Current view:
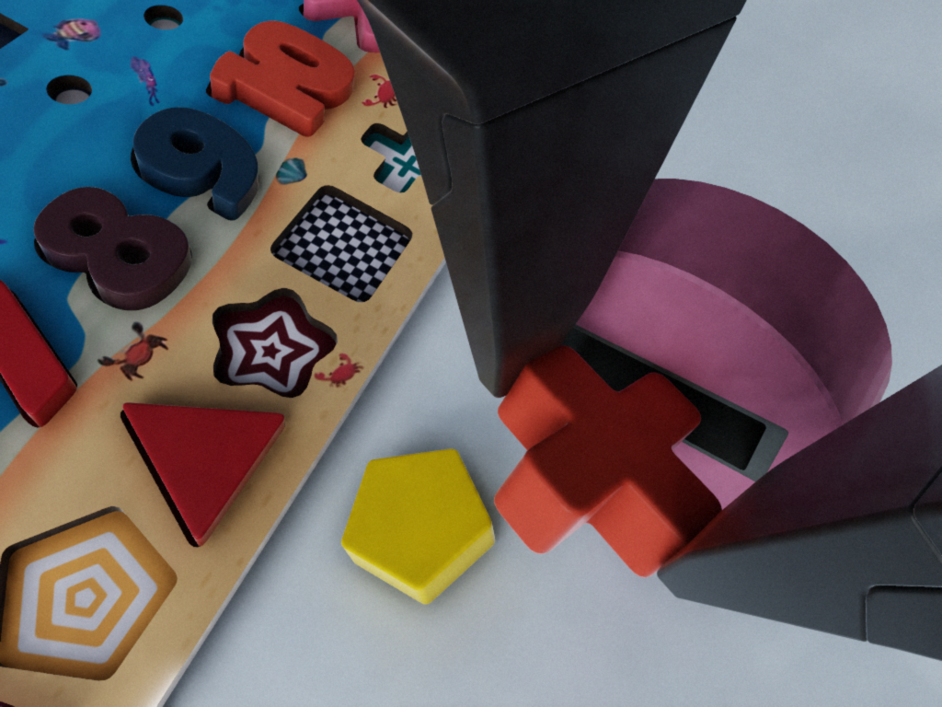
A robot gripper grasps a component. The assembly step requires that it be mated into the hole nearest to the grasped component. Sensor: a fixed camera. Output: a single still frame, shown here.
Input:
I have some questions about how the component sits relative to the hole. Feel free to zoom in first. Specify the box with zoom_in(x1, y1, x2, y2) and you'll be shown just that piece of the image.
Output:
zoom_in(440, 180, 930, 670)
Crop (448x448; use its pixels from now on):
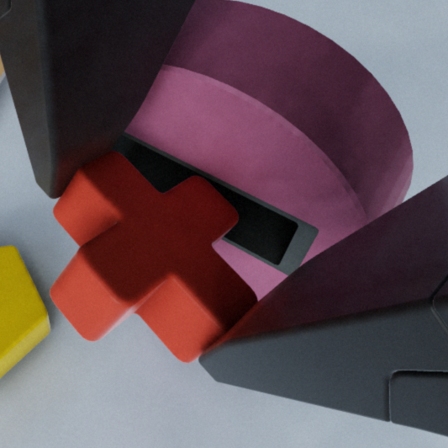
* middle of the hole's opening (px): [193, 196]
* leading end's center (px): [202, 213]
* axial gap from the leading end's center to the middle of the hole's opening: 3.8 mm
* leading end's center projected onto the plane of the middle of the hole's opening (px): [213, 197]
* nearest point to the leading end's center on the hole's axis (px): [183, 211]
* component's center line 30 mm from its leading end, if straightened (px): [108, 350]

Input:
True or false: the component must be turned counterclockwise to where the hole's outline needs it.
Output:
True

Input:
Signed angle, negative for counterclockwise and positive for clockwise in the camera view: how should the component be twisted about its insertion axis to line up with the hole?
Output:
-15°

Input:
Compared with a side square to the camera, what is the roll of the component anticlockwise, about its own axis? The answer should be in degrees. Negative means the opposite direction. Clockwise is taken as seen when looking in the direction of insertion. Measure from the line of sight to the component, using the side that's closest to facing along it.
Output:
9

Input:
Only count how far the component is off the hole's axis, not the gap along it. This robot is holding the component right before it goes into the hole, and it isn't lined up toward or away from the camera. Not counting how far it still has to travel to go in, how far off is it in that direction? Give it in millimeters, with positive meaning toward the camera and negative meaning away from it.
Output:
+3.4 mm

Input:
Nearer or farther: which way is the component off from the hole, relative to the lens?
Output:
Nearer

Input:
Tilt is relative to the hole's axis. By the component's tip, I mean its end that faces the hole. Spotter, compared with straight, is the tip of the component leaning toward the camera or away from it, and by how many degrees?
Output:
Away from the camera, 21°

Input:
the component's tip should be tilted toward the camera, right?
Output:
yes

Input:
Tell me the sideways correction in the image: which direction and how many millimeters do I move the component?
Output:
Left, 2.9 mm

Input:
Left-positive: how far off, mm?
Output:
-2.9 mm

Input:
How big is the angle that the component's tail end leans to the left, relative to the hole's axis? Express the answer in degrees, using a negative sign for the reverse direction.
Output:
12

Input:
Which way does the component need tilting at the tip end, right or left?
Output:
Left
